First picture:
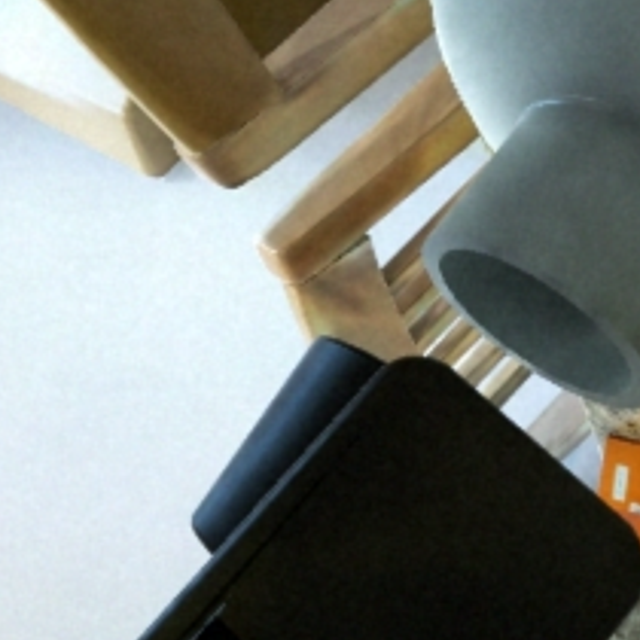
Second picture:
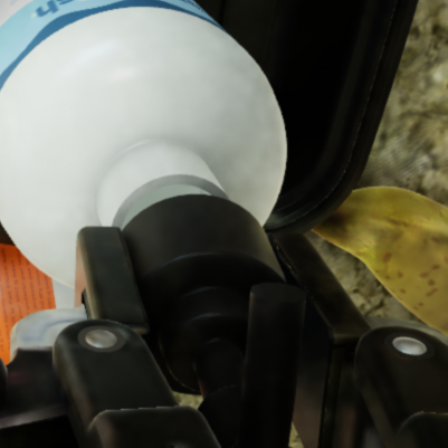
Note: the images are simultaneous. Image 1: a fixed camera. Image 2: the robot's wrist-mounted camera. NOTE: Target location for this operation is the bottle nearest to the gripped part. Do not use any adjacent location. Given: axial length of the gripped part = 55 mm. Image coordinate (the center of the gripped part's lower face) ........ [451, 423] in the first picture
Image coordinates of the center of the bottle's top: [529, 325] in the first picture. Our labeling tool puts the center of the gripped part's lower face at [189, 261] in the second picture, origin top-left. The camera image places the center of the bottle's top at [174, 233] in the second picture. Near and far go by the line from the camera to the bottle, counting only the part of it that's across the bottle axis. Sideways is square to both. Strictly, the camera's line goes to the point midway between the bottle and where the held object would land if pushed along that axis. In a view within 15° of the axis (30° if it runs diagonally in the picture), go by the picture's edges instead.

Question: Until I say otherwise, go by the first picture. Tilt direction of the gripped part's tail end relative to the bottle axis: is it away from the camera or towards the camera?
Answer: away
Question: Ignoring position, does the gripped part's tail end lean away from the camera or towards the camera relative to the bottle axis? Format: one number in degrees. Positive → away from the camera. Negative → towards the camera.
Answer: 5.4
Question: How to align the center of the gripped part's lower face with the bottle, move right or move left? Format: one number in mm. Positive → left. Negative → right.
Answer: -0.4
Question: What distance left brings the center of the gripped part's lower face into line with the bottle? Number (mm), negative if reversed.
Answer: -0.4
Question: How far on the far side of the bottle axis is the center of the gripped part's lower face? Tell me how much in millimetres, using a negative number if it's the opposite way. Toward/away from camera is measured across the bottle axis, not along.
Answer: 0.1
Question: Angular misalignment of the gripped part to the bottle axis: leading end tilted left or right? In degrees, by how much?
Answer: 4.3° left
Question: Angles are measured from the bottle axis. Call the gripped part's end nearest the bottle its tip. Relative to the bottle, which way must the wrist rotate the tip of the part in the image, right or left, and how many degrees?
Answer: Right, 4.3 degrees
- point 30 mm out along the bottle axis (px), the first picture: [319, 608]
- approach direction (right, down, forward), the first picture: [0.62, -0.74, 0.26]
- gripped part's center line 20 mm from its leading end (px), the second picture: [210, 332]
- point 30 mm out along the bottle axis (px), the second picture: [220, 321]
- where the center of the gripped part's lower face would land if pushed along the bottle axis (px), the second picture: [173, 232]
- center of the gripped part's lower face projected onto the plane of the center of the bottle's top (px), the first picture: [526, 322]
